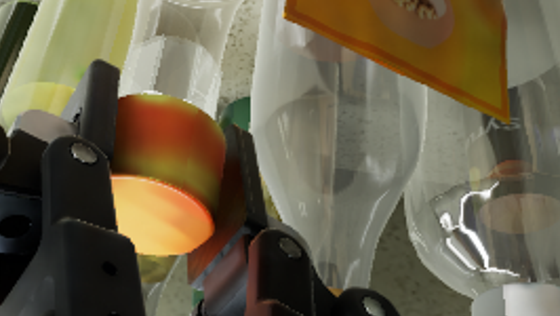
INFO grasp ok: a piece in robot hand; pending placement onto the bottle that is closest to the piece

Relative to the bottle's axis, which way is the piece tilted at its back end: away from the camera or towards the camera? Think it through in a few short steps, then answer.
Leading end at [160, 135]
20 mm back along its center line: [142, 208]
If it were straight, that would be at [144, 206]
The difference has a component of 2.0 px away from the camera
At about 2.62 px/mm, that's 2.0 / 2.62 = 0.8 mm
Its back end leans asin(0.8 / 20) = 2° that way, so its leading end points towards the camera
=> away
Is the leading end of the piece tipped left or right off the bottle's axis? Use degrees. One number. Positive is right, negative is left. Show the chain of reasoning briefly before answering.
Leading end at [160, 135]
20 mm back along its center line: [142, 208]
If it were straight, that would be at [144, 206]
The difference has a component of 1.3 px left
At about 4.7 px/mm, that's 1.3 / 4.7 = 0.3 mm
Its back end leans asin(0.3 / 20) = 1° that way, so its leading end points right
=> 1
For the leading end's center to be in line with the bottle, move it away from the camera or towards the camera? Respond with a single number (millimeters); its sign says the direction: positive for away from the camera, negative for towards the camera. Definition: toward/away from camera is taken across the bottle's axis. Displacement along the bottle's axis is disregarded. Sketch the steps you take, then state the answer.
Leading end at [160, 135], bottle at [158, 128]
Gap along the axis ≈ 5.4 mm
Pushed straight on, it lands at [163, 118]
Its miss has a component of 10.6 px towards the camera
Scale that way ≈ 2.76 px/mm
Offset = 10.6 / 2.76 = 3.8 mm
=> 3.8
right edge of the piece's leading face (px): [225, 151]
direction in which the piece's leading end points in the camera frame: [0.22, -0.78, 0.58]
